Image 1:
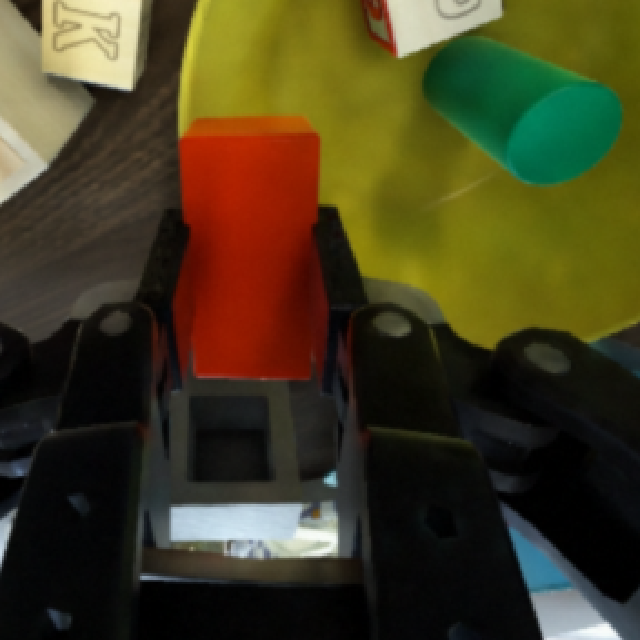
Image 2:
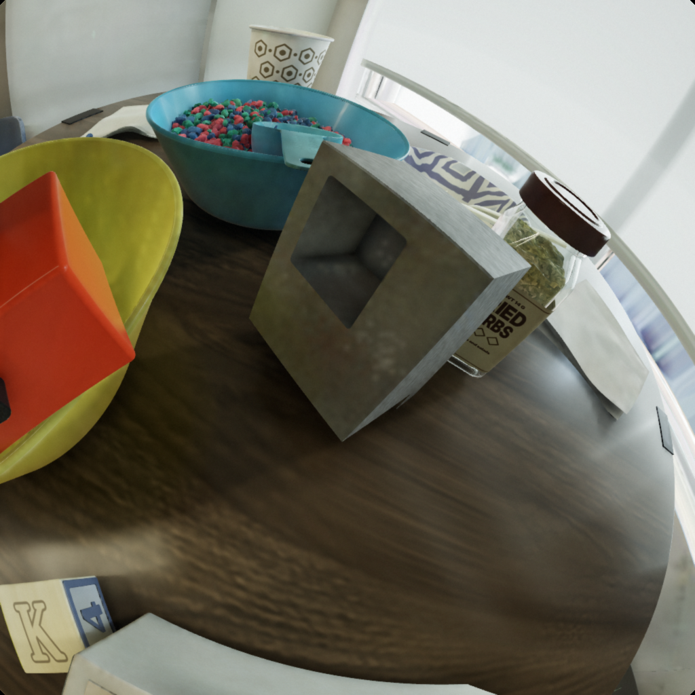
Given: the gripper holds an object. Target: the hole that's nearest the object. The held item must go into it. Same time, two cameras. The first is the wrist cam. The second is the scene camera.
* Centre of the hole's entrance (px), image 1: (229, 435)
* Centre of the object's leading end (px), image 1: (251, 345)
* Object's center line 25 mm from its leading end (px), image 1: (250, 262)
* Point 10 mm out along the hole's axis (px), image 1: (228, 423)
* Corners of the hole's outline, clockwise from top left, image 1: (188, 396), (267, 393), (275, 481), (186, 483)
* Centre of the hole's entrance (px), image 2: (339, 251)
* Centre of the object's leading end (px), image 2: (90, 264)
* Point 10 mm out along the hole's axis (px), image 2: (311, 254)
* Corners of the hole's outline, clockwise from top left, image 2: (329, 173), (409, 240), (348, 330), (288, 261)
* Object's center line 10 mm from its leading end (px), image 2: (47, 291)
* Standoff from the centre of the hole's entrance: 60.1 mm
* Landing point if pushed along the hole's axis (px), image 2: (322, 234)
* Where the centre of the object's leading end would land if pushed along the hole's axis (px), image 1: (250, 435)

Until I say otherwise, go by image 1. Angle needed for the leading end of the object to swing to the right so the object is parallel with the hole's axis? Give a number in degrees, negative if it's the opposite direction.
0

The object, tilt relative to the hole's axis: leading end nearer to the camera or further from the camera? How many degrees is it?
23° nearer

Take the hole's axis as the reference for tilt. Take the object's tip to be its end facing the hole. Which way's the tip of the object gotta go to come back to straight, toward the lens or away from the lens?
Away

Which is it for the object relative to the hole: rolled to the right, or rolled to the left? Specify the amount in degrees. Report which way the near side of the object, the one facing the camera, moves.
4° left

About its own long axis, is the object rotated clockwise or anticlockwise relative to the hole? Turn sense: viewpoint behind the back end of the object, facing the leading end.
Clockwise
